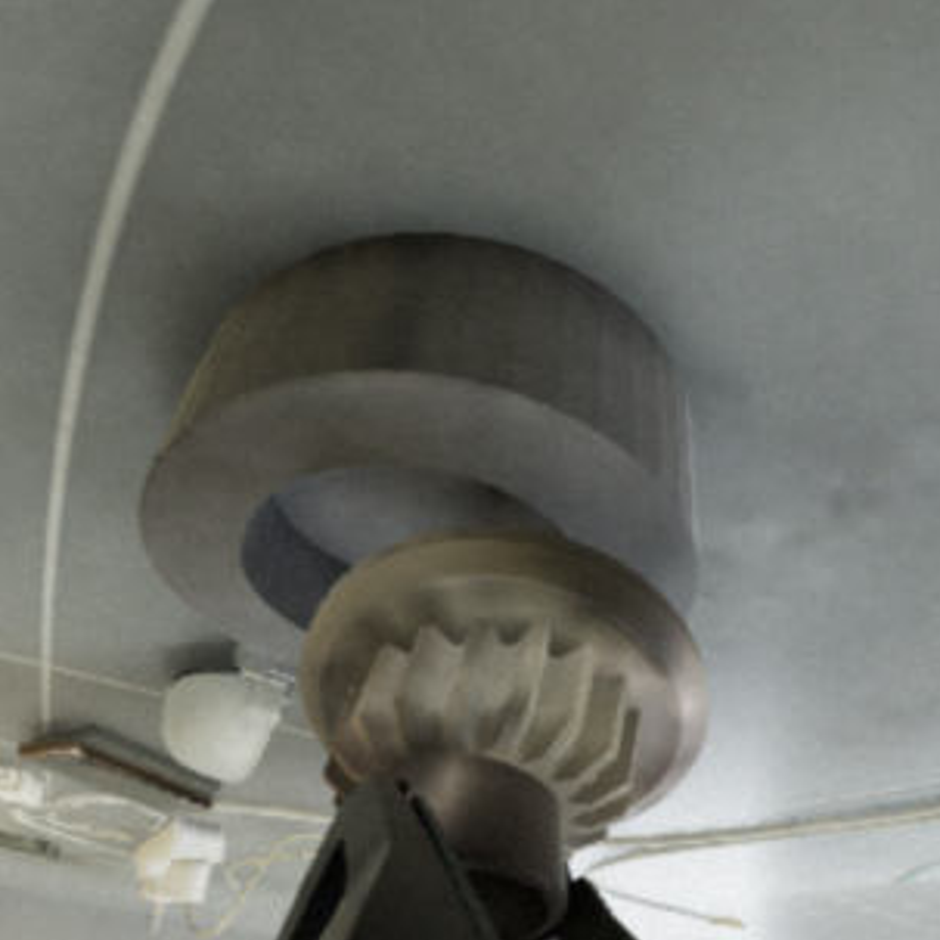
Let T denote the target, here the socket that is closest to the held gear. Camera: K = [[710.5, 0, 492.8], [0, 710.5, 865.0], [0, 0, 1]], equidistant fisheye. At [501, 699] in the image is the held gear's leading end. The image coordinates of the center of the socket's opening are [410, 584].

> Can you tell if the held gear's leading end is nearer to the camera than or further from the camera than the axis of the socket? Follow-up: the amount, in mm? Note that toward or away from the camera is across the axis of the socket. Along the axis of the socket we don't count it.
nearer, 16 mm
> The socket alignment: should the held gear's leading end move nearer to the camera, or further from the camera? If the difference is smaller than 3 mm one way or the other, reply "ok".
further
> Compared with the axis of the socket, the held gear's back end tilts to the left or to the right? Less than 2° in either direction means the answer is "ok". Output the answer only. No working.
left
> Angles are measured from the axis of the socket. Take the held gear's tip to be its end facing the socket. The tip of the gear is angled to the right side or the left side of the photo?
It is angled to the right side.
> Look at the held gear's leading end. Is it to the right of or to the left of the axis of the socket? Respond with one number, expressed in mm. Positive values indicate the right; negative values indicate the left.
22
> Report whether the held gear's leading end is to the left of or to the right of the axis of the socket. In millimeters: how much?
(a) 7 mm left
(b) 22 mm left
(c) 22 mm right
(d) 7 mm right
c
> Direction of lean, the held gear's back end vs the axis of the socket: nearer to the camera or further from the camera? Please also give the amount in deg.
nearer, 20°
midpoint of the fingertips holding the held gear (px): [463, 849]
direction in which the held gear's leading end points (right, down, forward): [0.14, -0.85, 0.50]
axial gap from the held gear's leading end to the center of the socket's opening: 33 mm
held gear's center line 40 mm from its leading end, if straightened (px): [479, 903]
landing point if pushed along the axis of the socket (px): [517, 559]
